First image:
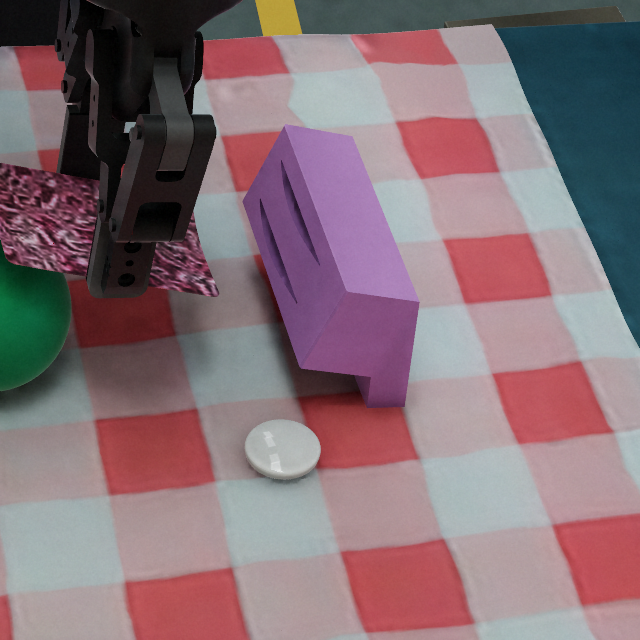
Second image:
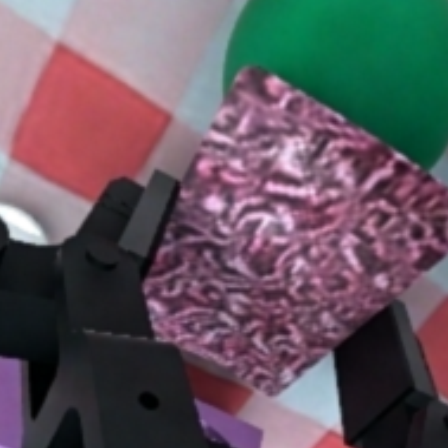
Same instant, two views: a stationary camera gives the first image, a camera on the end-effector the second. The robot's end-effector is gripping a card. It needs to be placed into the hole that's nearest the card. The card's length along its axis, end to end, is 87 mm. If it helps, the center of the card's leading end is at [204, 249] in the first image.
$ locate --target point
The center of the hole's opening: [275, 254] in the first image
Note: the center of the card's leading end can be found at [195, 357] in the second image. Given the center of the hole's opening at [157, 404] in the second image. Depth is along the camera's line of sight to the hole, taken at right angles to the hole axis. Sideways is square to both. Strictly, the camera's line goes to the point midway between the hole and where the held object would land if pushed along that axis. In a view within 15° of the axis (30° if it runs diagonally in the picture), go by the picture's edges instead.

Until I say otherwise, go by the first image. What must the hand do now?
Move the card 2 mm up in the image and 3 mm closer to the camera. Then guide it straight in.
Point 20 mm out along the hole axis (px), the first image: [230, 248]
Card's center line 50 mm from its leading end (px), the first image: [85, 228]
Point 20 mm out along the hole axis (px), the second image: [177, 378]
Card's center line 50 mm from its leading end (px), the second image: [277, 258]
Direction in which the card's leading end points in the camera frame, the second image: [-0.47, 0.51, 0.72]
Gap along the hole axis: 29 mm
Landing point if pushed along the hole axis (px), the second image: [163, 398]
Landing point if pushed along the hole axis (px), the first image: [270, 259]

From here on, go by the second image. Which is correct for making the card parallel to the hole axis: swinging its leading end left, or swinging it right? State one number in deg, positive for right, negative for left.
1.4

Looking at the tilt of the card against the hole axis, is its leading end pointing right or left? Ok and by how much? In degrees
Left, 1.4°
